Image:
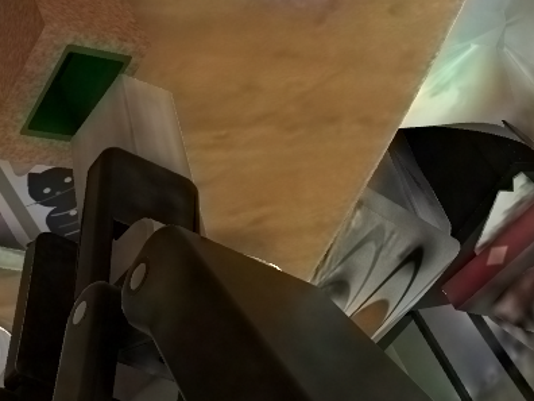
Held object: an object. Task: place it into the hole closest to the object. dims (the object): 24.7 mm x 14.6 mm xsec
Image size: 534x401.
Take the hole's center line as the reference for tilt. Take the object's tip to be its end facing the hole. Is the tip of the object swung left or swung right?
It's swung right.
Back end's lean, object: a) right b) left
b
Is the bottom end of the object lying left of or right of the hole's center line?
right
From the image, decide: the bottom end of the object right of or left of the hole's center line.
right
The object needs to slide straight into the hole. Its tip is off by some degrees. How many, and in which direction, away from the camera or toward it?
5 degrees, away from the camera.
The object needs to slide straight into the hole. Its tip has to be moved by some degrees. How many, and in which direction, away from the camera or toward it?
5 degrees, toward the camera.
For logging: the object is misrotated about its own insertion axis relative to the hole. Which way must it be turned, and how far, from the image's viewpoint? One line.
counterclockwise 3 degrees
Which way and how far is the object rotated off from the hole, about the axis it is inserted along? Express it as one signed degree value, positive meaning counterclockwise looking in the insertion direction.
-3°
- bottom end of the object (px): (119, 116)
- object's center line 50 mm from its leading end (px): (149, 287)
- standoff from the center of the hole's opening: 12 mm
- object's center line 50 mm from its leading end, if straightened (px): (195, 283)
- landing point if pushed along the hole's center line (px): (104, 84)
